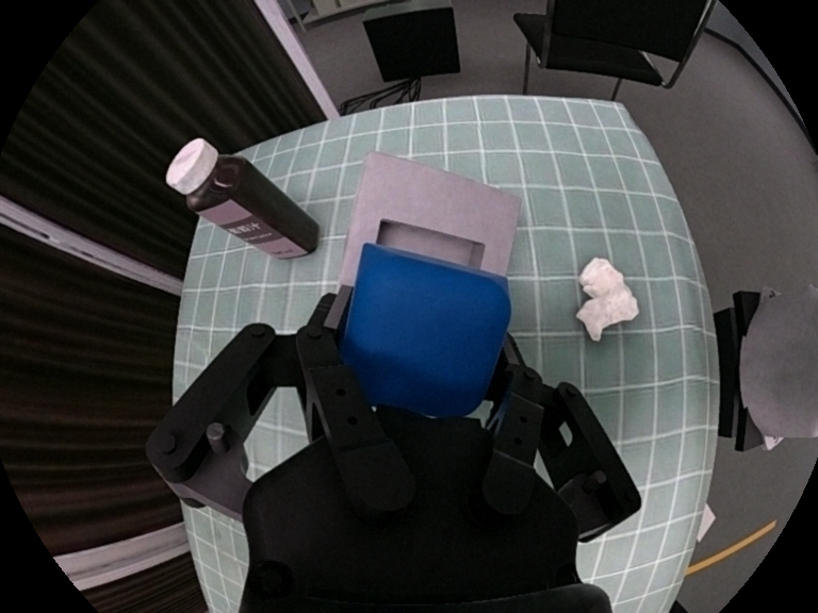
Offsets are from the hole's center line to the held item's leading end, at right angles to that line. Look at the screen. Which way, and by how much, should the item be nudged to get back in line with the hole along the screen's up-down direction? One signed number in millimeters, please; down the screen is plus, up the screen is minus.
-10.9 mm
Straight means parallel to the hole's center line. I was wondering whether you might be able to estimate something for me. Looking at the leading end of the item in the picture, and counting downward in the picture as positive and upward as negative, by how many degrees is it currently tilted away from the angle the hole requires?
+2°
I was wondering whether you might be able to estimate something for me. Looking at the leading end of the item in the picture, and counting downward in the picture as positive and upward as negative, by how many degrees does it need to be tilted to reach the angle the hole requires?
-2°
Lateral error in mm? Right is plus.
-12.3 mm
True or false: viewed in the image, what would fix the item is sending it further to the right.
True
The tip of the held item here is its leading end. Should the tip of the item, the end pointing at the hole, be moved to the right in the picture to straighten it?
No
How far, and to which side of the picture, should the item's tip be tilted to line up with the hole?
12° to the left
